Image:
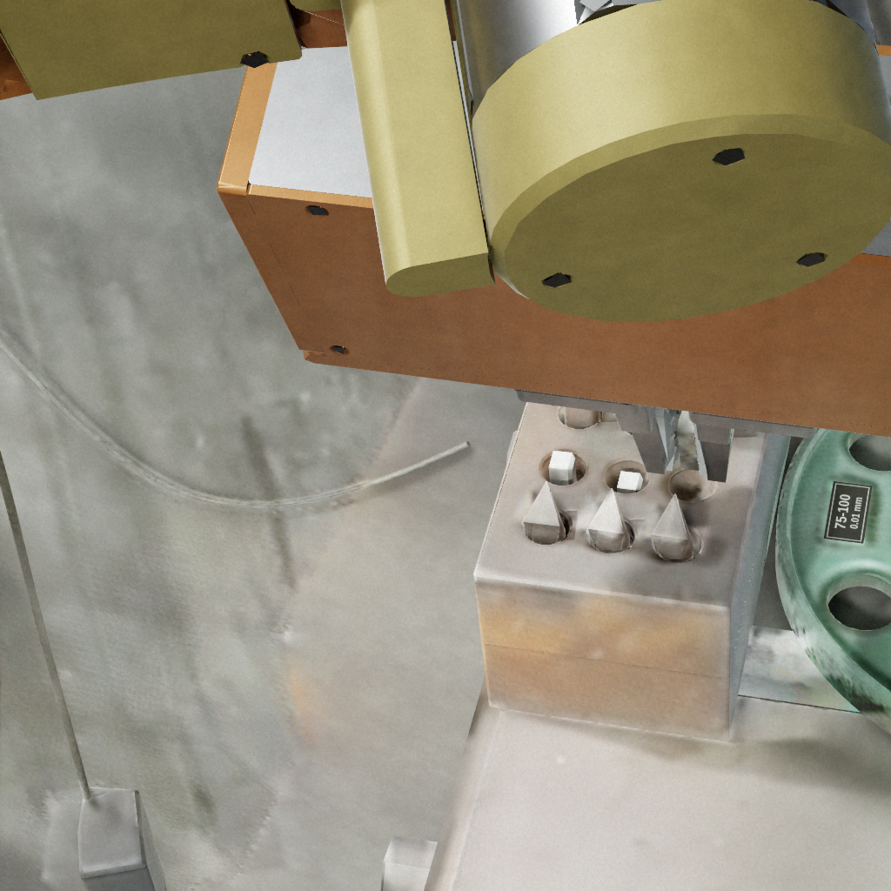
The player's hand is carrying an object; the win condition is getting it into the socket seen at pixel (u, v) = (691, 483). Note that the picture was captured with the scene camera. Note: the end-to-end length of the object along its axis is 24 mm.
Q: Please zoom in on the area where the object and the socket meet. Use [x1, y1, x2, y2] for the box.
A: [580, 290, 830, 540]
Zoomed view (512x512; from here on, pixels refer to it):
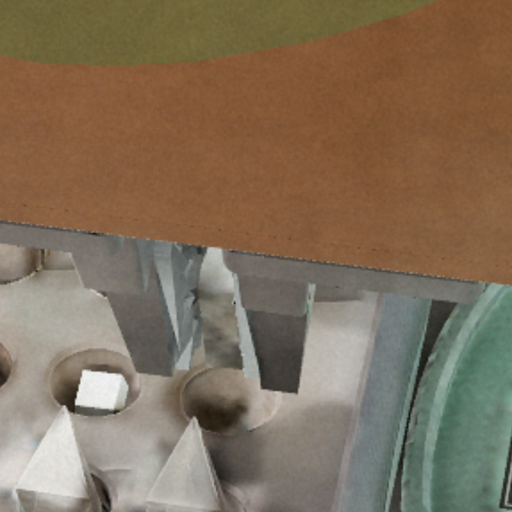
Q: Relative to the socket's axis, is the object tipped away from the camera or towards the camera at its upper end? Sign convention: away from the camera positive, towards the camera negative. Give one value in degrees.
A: -20
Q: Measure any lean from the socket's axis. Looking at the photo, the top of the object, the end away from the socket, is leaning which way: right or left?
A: left
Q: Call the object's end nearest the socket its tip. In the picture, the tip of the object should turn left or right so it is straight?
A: left
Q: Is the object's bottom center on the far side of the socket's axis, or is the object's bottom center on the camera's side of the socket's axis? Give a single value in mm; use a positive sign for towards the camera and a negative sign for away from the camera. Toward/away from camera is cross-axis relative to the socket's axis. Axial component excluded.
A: +6.0
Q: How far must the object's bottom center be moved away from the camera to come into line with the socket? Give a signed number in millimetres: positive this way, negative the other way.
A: +6.0
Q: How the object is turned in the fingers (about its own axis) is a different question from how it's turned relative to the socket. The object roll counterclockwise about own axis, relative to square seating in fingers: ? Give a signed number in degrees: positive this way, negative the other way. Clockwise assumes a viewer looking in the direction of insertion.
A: +2
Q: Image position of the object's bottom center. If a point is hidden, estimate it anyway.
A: [233, 346]
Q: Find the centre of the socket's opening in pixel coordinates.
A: [228, 395]
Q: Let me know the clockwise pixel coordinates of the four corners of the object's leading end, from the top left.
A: [212, 321], [261, 326], [255, 371], [206, 366]
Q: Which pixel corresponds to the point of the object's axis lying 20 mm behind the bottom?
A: [227, 281]
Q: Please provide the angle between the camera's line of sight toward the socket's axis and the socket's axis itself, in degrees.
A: 42°
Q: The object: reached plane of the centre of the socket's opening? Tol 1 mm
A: No
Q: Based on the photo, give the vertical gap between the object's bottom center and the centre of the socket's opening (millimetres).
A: 15.8 mm
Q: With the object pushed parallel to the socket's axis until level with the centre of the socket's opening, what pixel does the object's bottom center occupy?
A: [233, 431]
